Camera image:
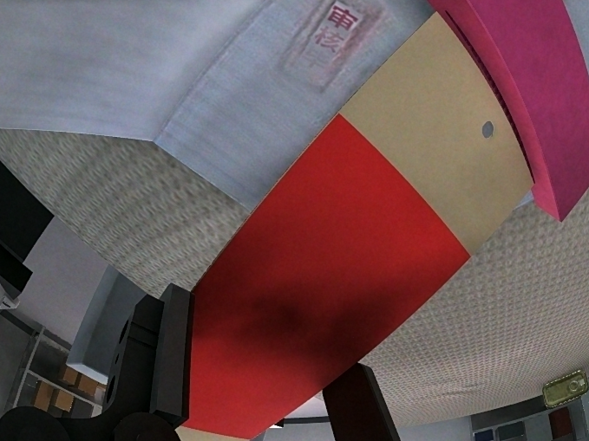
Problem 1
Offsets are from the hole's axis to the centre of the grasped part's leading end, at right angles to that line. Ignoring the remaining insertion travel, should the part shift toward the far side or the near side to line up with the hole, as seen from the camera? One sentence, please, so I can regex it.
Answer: It should shift toward the far side.

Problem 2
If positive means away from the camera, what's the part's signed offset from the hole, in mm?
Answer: -3.1 mm

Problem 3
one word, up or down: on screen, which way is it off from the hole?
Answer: up

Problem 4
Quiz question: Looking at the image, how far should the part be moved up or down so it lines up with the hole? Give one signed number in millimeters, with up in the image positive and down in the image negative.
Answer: -0.8 mm

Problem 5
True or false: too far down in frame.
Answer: False
